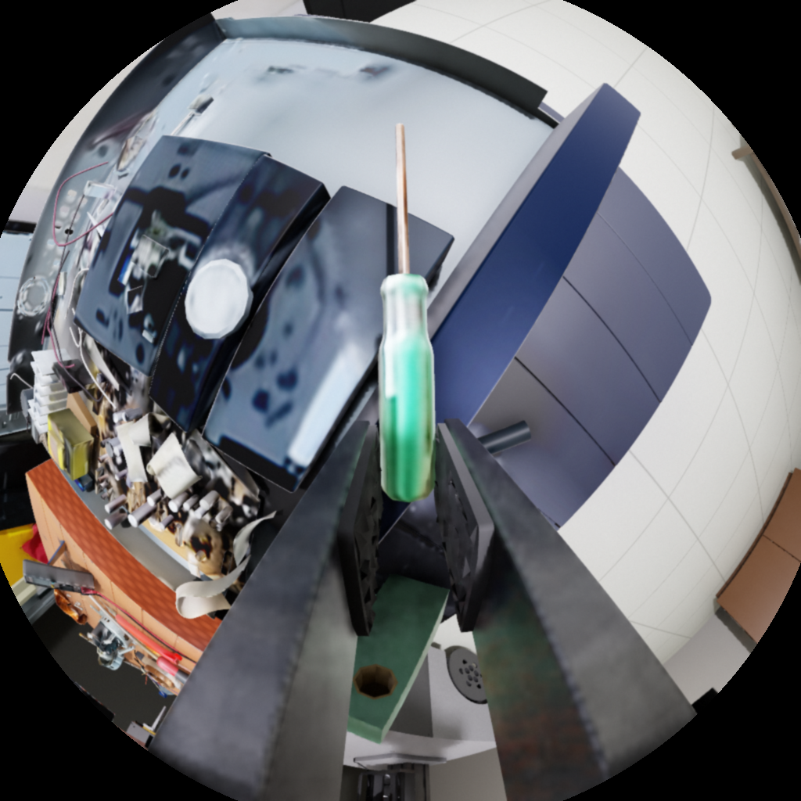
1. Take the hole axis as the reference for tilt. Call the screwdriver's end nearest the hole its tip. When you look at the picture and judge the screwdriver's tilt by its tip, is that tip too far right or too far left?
The tip is too far right.
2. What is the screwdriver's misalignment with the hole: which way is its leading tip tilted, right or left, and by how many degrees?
Right, 6 degrees
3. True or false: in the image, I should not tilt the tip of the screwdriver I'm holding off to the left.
False
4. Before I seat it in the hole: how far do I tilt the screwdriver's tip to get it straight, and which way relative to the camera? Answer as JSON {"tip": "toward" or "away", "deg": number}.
{"tip": "away", "deg": 4}
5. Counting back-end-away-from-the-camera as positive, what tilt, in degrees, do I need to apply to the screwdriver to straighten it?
-4 degrees
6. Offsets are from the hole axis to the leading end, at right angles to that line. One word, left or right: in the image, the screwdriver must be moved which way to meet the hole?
left
